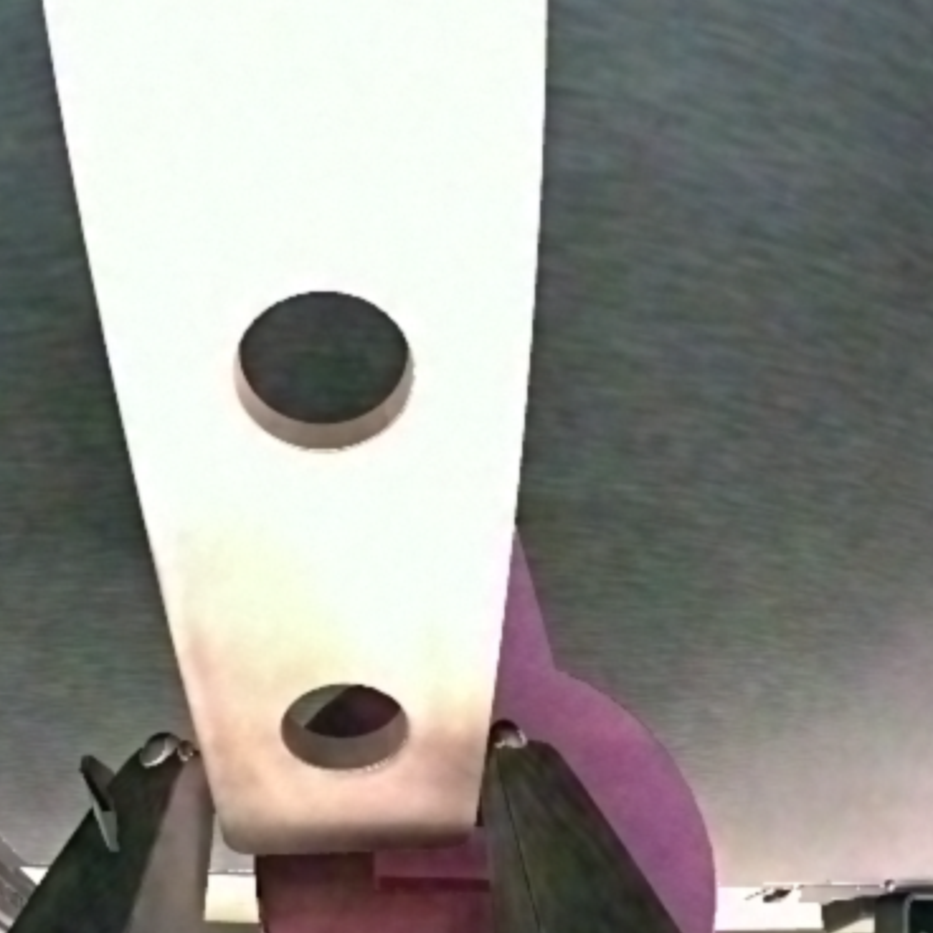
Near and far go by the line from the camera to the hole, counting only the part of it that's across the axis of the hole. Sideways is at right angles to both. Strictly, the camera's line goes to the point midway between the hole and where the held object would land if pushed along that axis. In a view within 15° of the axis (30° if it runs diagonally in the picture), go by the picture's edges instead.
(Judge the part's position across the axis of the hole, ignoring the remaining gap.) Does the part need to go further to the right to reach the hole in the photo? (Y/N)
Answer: Y
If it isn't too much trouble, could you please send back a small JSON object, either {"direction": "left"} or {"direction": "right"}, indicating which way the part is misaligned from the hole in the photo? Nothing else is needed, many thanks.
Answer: {"direction": "left"}
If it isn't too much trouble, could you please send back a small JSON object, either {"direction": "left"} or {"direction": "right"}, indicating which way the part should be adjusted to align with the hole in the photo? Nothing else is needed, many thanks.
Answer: {"direction": "right"}
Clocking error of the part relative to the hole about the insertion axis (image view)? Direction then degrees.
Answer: CCW 2 deg
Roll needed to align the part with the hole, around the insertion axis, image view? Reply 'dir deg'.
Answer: cw 2
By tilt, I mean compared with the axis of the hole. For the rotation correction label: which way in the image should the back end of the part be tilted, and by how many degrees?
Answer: Right, 12°
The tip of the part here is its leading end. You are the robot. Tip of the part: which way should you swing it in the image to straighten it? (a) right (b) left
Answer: b
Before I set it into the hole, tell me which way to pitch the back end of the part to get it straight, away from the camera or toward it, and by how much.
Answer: Toward the camera by 12°
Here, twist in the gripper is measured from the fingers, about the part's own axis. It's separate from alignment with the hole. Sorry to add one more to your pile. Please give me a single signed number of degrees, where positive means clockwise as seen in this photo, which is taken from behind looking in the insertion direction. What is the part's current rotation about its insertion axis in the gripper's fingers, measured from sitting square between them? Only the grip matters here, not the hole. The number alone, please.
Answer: -2
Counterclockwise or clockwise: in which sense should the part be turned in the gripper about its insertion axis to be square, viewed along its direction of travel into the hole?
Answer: Clockwise
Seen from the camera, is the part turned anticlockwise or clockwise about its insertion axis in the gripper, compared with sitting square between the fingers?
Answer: Anticlockwise
